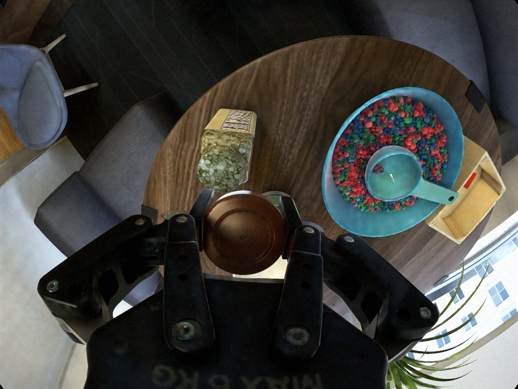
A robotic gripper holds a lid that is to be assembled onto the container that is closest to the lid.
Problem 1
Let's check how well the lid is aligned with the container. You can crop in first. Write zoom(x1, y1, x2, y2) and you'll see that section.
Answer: zoom(160, 100, 340, 280)
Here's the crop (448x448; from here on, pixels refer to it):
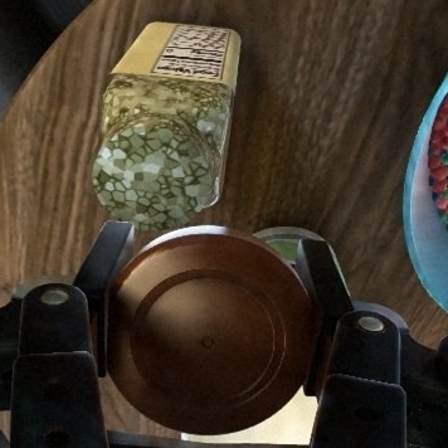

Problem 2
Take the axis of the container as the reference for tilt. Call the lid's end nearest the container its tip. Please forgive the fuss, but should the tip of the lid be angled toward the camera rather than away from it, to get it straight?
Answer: Yes

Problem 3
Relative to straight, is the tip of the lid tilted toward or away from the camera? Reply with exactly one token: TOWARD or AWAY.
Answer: AWAY

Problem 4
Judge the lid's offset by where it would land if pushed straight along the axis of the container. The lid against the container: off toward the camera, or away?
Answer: away

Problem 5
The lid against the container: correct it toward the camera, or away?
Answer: toward the camera

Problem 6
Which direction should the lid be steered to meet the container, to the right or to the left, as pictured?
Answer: It should be steered to the left.

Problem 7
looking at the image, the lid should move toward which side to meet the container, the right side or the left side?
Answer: the left side
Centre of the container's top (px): (148, 184)
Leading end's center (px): (209, 325)
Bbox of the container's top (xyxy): [86, 126, 214, 237]
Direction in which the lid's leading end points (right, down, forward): [-0.04, -0.16, 0.99]
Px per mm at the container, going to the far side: 3.0
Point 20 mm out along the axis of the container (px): (135, 225)
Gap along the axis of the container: 45 mm
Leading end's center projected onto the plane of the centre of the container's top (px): (221, 212)
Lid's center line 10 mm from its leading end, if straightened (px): (205, 358)
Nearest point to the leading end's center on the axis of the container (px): (114, 292)
